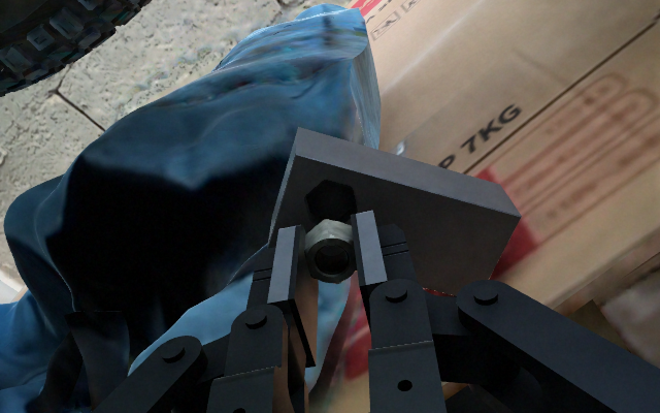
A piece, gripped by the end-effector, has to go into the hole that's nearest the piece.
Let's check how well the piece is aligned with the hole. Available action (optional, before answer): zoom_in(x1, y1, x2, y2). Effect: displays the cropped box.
zoom_in(260, 160, 400, 300)
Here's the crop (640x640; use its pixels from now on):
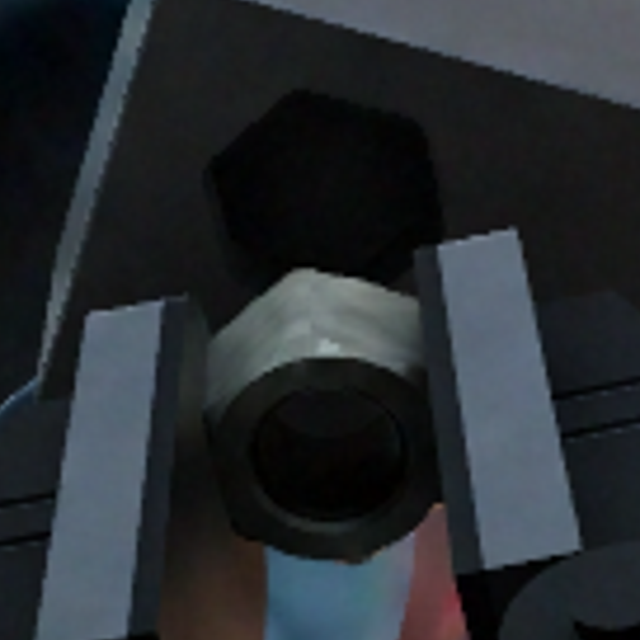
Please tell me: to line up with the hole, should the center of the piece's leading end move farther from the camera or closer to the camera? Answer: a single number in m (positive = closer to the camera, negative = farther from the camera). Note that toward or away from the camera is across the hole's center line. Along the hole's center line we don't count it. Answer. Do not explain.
-0.0019
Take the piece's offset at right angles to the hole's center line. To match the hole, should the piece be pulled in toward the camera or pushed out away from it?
Pushed out
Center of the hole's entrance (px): (324, 204)
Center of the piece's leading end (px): (328, 375)
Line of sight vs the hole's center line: 27°
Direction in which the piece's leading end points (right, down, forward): [-0.01, -0.41, 0.91]
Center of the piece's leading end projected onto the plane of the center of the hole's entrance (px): (321, 182)
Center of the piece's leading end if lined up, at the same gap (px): (331, 400)
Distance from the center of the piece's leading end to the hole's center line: 0.0019 m
